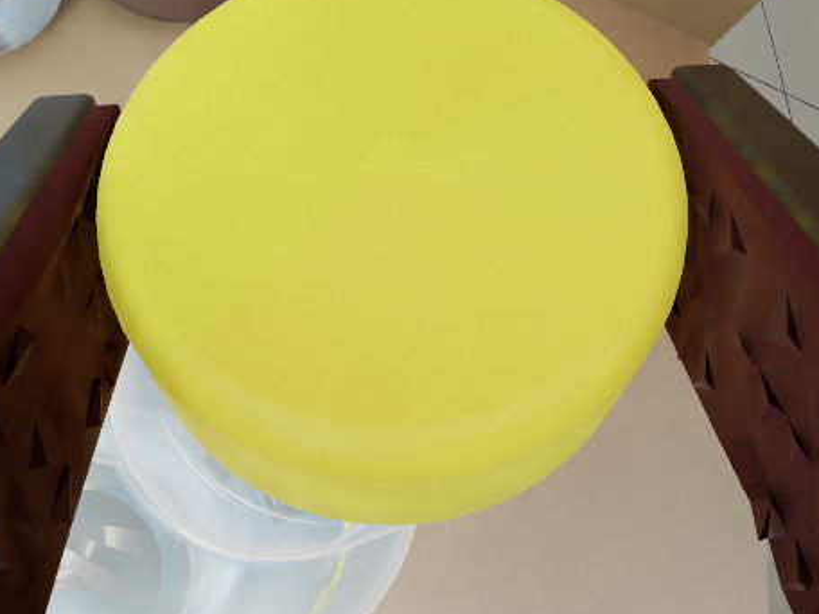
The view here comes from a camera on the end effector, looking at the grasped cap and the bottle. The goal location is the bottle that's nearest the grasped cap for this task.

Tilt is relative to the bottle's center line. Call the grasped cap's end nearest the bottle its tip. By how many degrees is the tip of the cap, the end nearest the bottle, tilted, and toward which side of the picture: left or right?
24° to the right

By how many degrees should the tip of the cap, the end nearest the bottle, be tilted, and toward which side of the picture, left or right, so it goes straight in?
24° to the left

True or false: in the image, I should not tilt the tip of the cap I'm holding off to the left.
False

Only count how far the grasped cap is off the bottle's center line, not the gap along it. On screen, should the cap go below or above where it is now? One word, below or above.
below

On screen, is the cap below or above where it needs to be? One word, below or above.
above

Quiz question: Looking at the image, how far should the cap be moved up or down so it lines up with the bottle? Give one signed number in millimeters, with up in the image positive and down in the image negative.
-0.7 mm
